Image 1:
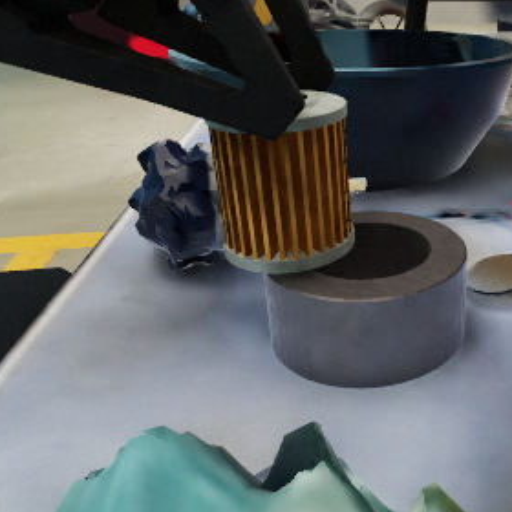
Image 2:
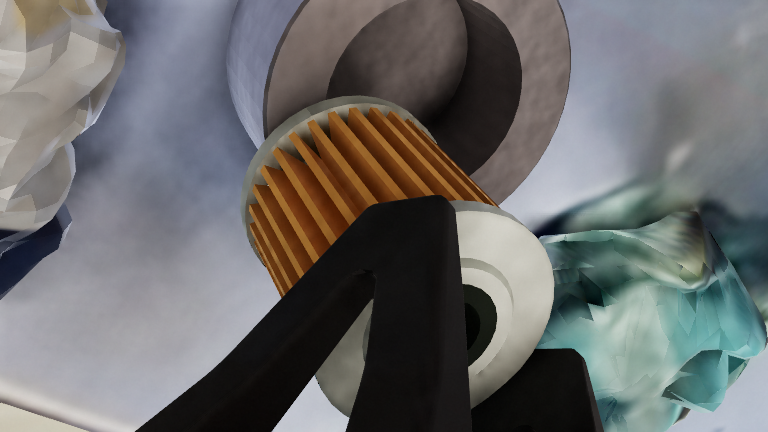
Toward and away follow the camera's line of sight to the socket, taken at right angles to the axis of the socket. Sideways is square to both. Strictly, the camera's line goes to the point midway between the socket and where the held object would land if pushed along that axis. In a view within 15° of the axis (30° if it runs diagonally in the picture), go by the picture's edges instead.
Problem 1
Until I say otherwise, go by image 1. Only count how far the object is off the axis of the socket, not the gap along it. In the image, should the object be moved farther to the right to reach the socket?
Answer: Yes
